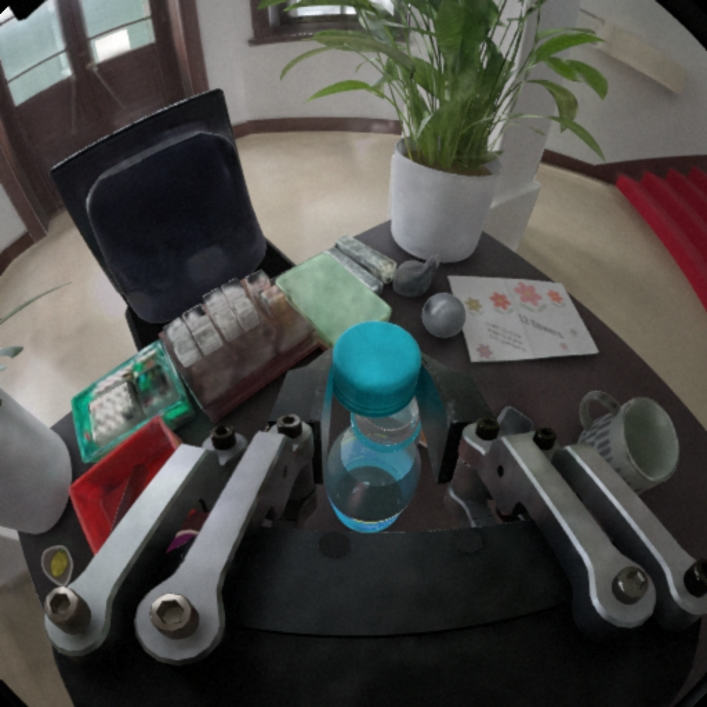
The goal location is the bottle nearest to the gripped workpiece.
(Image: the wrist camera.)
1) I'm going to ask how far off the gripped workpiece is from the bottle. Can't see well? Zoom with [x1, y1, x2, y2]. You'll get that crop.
[250, 290, 440, 480]
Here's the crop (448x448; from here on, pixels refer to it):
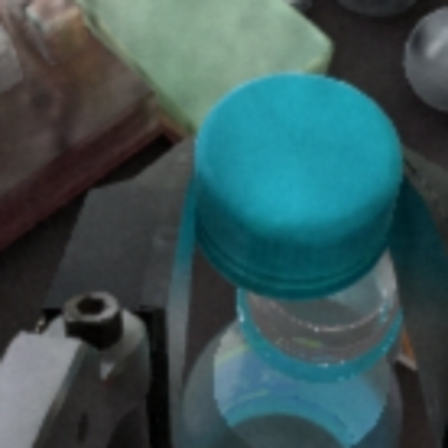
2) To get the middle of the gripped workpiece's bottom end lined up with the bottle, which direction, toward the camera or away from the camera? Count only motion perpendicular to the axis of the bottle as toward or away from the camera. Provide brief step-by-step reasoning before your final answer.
Leading end at [292, 210], bottle at [329, 265]
Gap along the axis ≈ 5.2 mm
Pushed straight on, it lands at [290, 226]
Its miss has a component of 32.2 px away from the camera
Scale that way ≈ 5.51 px/mm
Offset = 32.2 / 5.51 = 5.8 mm
Answer: toward
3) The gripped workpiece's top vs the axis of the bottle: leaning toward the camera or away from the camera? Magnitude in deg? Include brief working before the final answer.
Leading end at [292, 210]
10 mm back along its center line: [296, 175]
If it were straight, that would be at [296, 177]
The difference has a component of 2.7 px away from the camera
At about 5.78 px/mm, that's 2.7 / 5.78 = 0.5 mm
Its top leans asin(0.5 / 10) = 3° that way, so its leading end points toward the camera
Answer: away, 3°
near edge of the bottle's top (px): [317, 336]
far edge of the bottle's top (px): [339, 200]
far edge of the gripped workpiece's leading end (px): [307, 131]
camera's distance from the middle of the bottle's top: 12.7 cm
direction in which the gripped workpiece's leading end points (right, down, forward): [-0.02, 0.59, 0.81]
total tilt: 3°
